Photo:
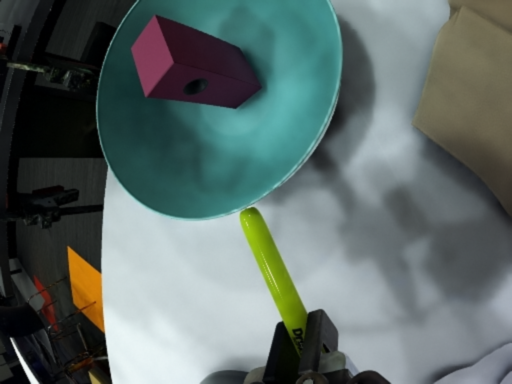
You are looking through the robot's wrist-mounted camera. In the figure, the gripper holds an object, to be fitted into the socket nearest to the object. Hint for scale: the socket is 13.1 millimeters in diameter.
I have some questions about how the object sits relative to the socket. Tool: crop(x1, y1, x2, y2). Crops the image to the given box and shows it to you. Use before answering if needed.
crop(140, 0, 430, 290)
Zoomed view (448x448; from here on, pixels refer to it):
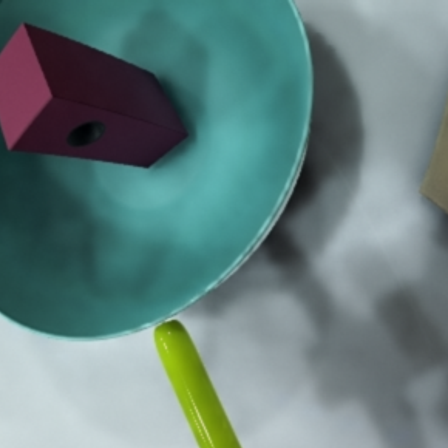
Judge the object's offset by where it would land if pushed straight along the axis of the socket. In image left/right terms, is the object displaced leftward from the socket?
Yes
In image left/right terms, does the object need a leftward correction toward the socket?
No
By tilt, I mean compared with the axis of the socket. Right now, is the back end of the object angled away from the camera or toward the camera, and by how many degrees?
Toward the camera, 9.2 degrees
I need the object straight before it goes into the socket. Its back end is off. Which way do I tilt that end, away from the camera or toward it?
Away from the camera.
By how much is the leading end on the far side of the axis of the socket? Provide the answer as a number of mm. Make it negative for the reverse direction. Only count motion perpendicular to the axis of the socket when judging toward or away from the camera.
-0.6
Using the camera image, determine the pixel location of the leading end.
[165, 324]
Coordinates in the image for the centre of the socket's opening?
[86, 134]
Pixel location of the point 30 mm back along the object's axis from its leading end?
[204, 411]
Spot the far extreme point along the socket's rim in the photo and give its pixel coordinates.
[89, 142]
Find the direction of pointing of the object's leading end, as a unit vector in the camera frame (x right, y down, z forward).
[-0.40, -0.87, 0.27]
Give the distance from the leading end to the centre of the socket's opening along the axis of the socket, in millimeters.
75.1 mm
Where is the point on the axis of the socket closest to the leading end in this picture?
[170, 322]
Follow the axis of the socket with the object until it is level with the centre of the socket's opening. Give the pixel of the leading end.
[81, 135]
